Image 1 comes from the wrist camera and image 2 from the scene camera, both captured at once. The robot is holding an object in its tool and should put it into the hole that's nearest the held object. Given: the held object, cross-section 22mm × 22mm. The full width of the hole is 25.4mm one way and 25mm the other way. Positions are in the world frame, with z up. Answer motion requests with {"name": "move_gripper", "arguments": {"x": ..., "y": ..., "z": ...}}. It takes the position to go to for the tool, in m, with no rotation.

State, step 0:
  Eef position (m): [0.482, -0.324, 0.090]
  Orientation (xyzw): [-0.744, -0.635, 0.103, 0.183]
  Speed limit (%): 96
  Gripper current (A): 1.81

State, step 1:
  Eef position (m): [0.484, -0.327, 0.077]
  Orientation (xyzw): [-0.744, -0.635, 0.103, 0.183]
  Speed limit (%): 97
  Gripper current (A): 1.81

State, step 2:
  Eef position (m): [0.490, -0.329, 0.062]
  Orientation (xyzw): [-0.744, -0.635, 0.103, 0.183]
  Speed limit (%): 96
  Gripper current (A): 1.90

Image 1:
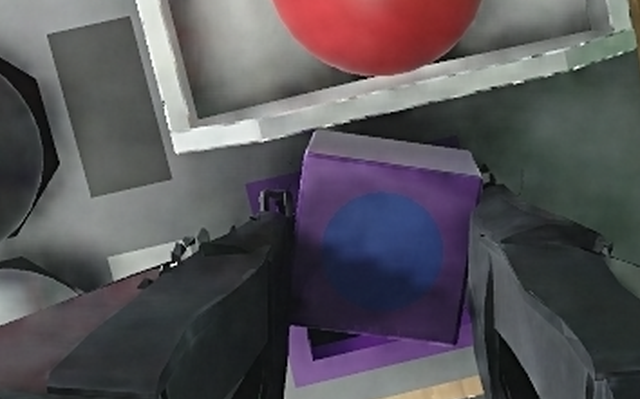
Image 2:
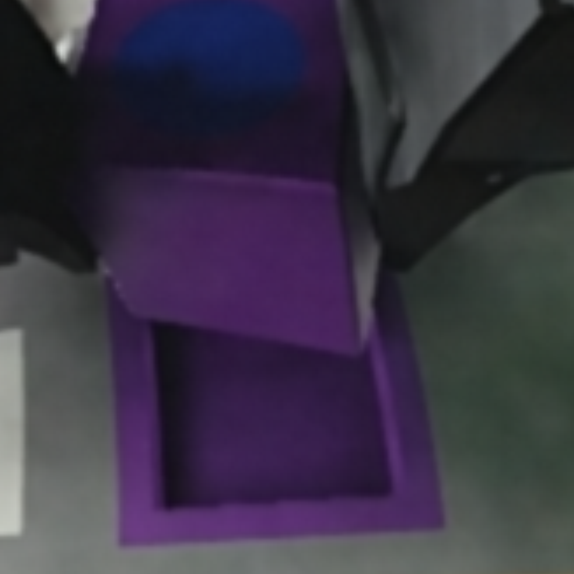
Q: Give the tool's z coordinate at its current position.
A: 0.062 m
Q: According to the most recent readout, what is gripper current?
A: 1.90 A
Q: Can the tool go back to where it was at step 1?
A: {"name": "move_gripper", "arguments": {"x": 0.484, "y": -0.327, "z": 0.077}}
